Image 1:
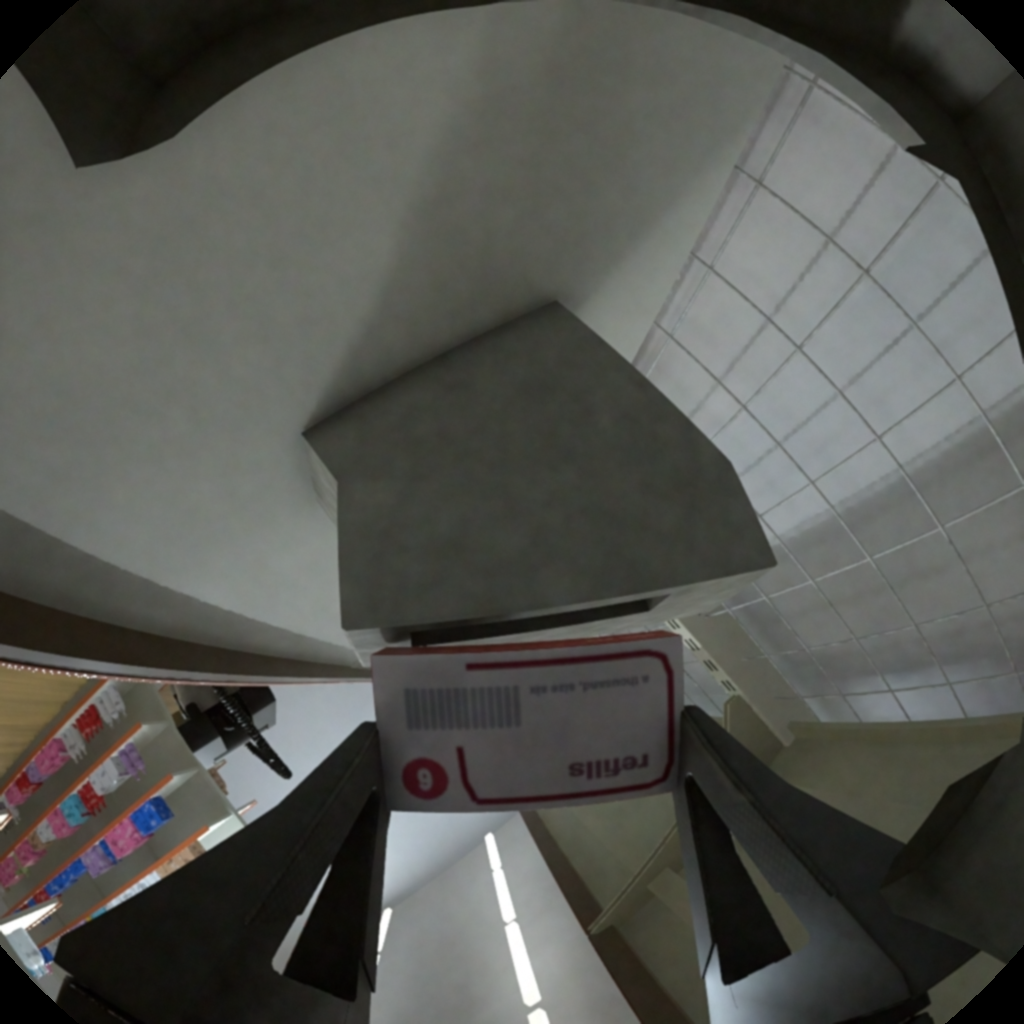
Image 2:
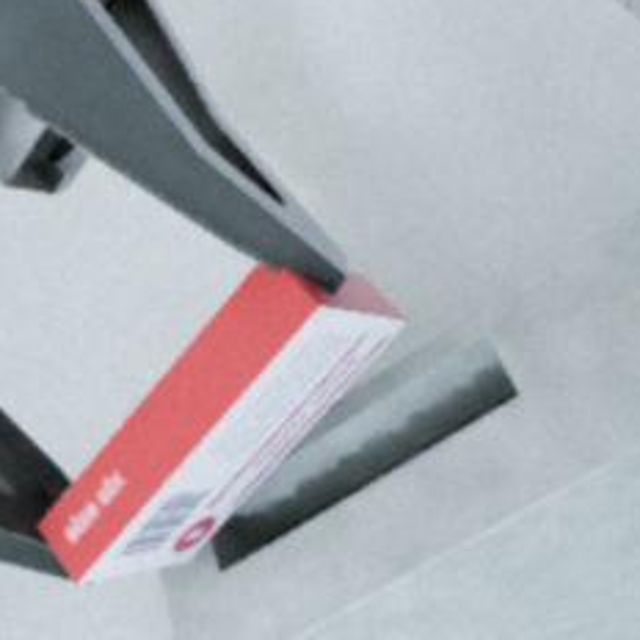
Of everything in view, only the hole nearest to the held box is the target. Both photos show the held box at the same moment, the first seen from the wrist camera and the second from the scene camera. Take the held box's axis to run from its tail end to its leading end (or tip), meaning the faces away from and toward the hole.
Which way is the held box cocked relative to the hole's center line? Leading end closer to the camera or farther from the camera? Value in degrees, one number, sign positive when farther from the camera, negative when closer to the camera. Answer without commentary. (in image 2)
16
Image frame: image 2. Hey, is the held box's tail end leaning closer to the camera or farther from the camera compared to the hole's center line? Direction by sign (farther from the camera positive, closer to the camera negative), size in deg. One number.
-16
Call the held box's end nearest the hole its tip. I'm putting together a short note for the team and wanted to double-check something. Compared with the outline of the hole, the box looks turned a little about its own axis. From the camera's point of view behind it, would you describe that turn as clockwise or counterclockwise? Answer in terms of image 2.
Counterclockwise
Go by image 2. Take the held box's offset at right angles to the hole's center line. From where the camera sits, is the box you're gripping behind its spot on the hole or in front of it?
Behind
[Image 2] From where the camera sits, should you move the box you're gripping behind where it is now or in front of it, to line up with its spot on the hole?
In front
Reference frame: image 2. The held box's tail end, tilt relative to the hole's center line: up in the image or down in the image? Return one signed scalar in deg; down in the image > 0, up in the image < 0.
14
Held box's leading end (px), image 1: (527, 645)
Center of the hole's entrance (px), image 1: (546, 622)
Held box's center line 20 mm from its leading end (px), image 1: (532, 733)
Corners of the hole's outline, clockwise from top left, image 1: (410, 631), (672, 593), (649, 611), (411, 647)
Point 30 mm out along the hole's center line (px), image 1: (574, 741)
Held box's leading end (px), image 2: (271, 422)
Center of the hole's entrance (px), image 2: (348, 457)
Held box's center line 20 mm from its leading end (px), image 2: (218, 423)
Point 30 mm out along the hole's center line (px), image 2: (256, 401)
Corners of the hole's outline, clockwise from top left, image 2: (202, 511), (485, 333), (519, 394), (220, 573)
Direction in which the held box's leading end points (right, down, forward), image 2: [0.57, 0.12, 0.81]
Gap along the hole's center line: 7 mm
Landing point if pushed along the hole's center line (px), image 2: (292, 434)
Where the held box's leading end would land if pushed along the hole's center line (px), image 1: (520, 613)
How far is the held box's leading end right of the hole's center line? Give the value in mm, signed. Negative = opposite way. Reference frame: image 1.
-5
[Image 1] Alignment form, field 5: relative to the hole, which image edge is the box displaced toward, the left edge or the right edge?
Left edge
